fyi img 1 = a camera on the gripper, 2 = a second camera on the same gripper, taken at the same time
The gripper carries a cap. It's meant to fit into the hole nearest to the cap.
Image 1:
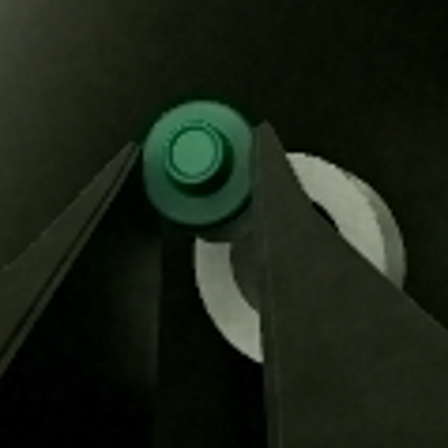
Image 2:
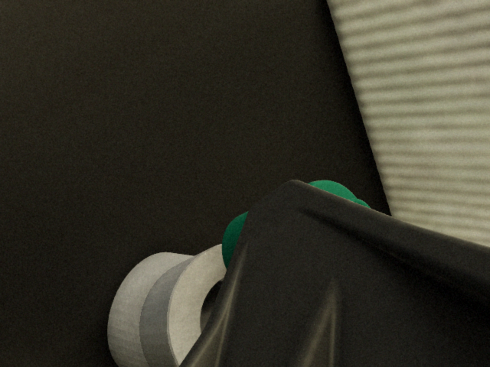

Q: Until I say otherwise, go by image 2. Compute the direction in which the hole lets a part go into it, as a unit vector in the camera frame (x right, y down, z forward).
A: [-0.39, 0.27, 0.88]
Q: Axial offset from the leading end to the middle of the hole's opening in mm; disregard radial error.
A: 10 mm
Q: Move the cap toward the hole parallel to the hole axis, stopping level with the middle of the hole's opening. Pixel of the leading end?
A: (235,260)
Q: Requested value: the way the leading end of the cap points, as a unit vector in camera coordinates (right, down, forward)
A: [-0.59, 0.28, 0.76]
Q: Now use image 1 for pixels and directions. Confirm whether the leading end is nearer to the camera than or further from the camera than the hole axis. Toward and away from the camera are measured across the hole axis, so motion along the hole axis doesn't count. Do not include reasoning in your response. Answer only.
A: further
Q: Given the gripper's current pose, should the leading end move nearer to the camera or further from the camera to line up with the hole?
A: nearer
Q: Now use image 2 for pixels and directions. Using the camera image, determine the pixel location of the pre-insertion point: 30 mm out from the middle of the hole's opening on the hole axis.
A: (314,312)
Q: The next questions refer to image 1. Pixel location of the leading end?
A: (220,193)
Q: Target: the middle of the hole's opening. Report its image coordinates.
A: (286,255)
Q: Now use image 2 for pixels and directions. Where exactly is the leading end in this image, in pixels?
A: (253,252)
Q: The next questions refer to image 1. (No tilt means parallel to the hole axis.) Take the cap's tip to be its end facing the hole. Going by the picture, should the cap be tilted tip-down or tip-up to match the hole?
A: tip-up
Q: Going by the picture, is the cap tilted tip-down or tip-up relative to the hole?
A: tip-down
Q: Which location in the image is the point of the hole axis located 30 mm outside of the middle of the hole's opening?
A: (236,256)
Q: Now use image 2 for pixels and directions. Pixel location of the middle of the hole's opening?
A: (246,320)
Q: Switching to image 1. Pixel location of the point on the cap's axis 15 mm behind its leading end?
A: (206,172)
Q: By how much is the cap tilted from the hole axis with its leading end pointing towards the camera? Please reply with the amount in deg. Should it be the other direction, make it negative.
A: -9
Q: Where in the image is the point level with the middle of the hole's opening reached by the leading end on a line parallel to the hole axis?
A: (238,196)
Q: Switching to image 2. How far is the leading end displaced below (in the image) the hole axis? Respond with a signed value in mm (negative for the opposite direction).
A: -14
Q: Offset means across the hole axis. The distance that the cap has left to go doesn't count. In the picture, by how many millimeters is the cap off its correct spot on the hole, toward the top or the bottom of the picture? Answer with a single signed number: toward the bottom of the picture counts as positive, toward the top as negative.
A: -14 mm
